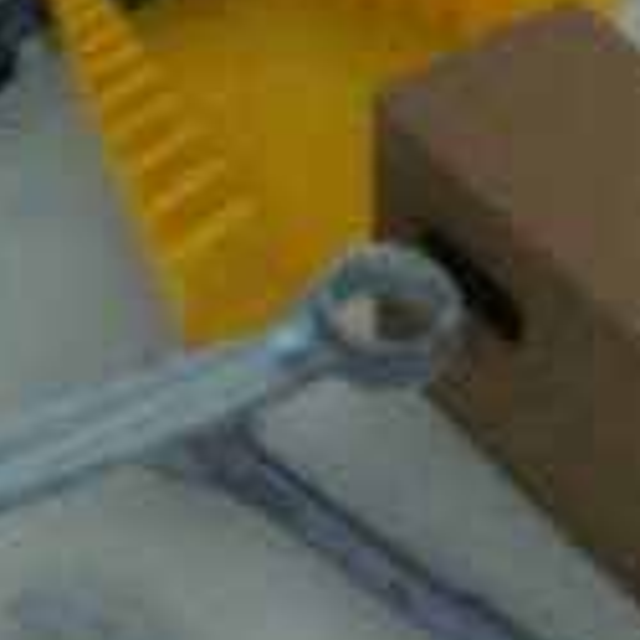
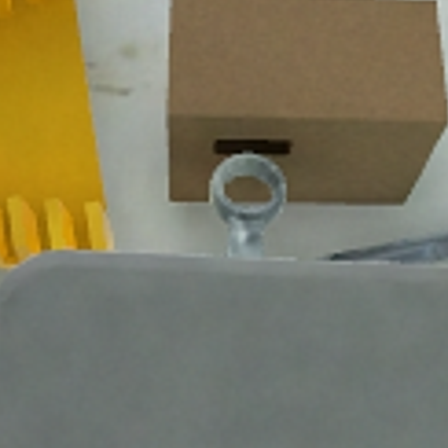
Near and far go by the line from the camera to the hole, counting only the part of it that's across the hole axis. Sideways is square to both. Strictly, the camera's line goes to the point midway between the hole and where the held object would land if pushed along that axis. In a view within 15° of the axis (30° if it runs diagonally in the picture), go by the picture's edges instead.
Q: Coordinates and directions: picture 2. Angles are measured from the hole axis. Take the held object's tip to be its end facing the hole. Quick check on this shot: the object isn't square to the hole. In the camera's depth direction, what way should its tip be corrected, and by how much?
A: Toward the camera, 8.5°
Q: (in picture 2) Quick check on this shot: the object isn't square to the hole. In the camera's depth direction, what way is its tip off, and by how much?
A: Away from the camera, 8.5°
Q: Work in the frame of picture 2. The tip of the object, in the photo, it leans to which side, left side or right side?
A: right
